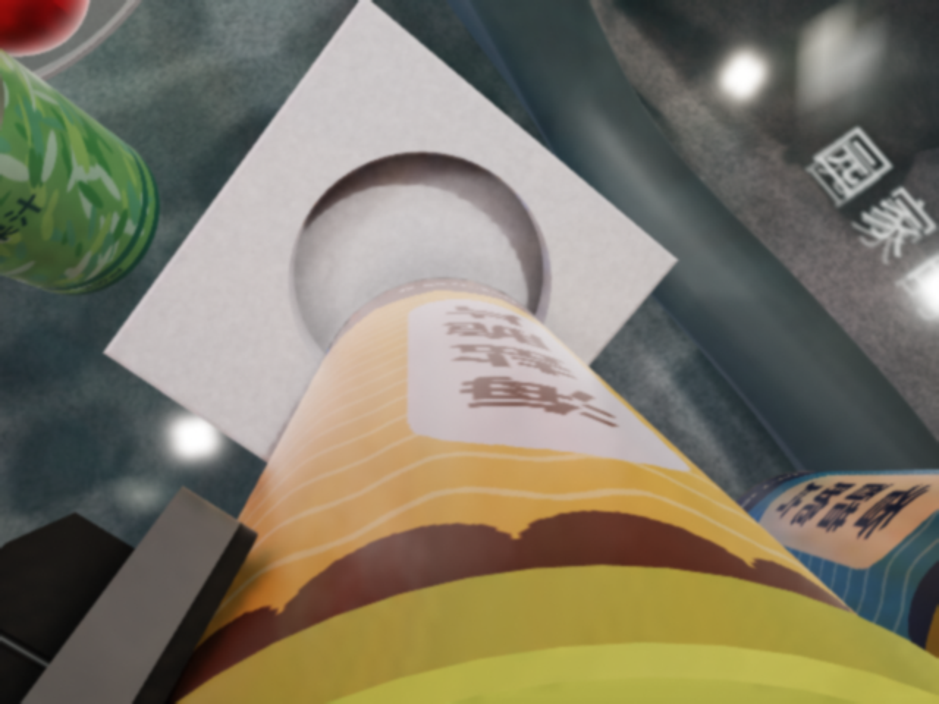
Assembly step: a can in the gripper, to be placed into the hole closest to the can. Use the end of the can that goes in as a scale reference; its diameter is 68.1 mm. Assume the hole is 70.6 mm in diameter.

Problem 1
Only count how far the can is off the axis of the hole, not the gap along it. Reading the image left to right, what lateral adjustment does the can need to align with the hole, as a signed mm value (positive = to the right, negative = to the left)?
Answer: -5.1 mm

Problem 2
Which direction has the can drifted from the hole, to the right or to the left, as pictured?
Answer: It has drifted to the right.

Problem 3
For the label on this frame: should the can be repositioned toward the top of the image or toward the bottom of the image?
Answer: Top

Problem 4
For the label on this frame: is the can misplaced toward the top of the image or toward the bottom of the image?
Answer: Bottom

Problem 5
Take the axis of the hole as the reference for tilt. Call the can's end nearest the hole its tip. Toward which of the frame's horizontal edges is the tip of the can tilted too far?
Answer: Toward the bottom edge

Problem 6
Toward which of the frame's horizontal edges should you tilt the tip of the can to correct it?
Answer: Toward the top edge
